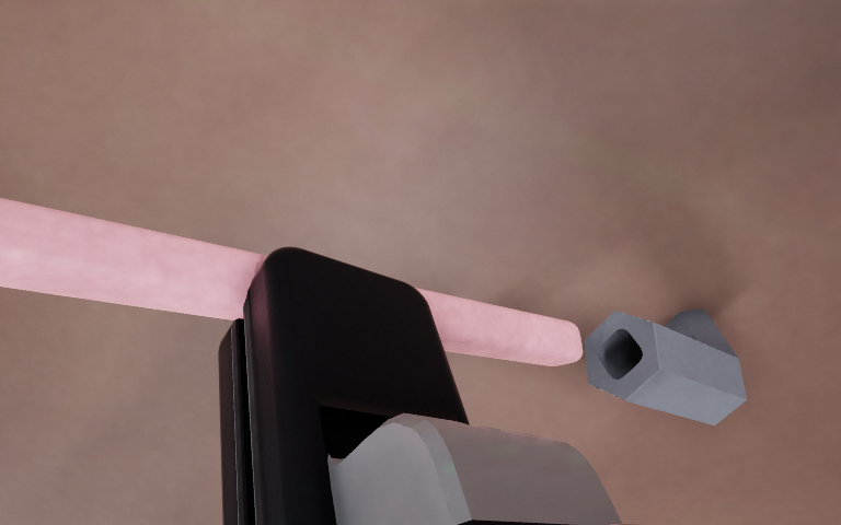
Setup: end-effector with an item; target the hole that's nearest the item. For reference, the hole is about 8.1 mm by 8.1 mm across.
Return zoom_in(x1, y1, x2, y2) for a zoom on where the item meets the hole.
zoom_in(400, 210, 660, 470)
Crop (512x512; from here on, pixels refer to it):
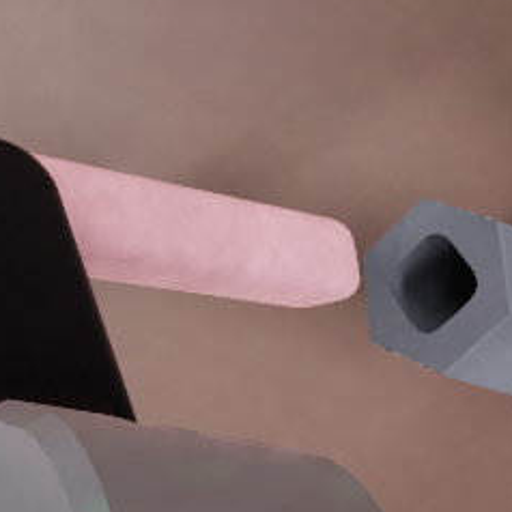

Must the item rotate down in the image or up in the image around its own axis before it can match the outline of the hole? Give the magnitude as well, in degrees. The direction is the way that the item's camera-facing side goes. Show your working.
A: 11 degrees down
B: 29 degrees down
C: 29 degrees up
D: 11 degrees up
Across its leading end, its midline runs from x=327, y=230 to x=339, y=303
Matched to the hole, that would run from x=313, y=239 to x=353, y=295
So it's rolled about 29° down in the image
Final answer: C

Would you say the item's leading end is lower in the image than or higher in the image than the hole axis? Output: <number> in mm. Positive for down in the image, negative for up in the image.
1.6

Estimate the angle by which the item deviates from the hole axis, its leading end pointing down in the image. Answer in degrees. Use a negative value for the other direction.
-5

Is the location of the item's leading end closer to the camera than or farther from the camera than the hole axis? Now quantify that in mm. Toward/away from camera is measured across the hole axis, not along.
farther, 2.9 mm

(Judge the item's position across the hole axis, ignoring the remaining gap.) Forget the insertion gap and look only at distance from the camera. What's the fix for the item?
Move it toward the camera.

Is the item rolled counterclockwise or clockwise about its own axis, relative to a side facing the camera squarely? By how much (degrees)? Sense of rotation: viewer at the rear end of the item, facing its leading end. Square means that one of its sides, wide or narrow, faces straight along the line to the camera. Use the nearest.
counterclockwise, 21 degrees

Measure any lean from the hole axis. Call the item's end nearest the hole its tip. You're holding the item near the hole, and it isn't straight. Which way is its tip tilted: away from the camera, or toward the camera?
away

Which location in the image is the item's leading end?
x=333, y=266

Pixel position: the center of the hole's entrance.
x=431, y=282

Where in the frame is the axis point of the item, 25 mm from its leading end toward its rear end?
x=148, y=233

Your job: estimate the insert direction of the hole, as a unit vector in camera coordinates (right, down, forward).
[0.78, 0.29, 0.56]

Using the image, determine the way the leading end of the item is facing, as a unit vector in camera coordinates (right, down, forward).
[0.75, 0.20, 0.63]

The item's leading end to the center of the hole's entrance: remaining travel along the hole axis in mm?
10.7 mm

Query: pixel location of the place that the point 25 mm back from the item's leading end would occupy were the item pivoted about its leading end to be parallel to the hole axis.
x=137, y=200

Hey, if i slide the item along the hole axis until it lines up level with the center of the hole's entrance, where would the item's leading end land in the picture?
x=402, y=290
